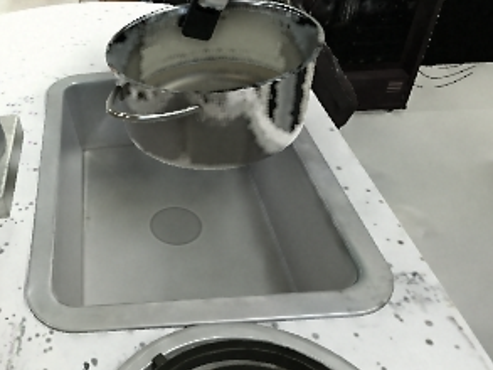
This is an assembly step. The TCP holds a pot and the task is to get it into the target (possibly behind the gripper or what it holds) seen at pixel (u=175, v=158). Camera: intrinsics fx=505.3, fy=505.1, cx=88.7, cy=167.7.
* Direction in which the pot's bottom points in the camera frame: [0.17, 0.78, 0.61]
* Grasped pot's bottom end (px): (211, 122)
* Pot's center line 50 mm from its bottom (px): (209, 55)
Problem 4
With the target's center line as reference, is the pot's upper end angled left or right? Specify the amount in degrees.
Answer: Left, 4.8°
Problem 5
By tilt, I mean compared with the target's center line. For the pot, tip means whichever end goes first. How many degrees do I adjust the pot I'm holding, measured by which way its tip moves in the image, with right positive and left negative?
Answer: -4.8°
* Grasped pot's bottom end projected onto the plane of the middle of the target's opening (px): (210, 137)
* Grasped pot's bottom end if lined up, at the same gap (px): (175, 143)
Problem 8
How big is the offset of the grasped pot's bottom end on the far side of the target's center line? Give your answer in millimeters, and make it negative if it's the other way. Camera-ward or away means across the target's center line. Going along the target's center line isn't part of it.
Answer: 25
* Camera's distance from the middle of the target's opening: 34.5 cm
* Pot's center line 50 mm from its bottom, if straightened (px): (216, 56)
